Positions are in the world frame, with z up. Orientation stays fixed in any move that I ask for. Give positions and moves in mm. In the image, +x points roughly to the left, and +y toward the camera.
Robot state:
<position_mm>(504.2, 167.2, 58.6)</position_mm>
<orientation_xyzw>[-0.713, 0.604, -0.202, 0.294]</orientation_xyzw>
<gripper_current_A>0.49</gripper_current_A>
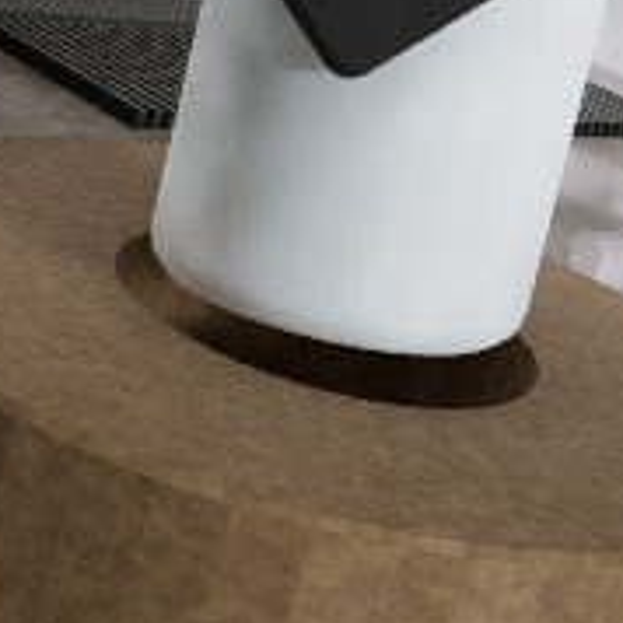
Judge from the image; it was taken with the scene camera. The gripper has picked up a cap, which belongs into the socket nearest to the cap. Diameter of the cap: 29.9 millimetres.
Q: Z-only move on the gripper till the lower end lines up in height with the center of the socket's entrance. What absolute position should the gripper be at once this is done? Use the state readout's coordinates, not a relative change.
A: (504.2, 167.2, 57.0)
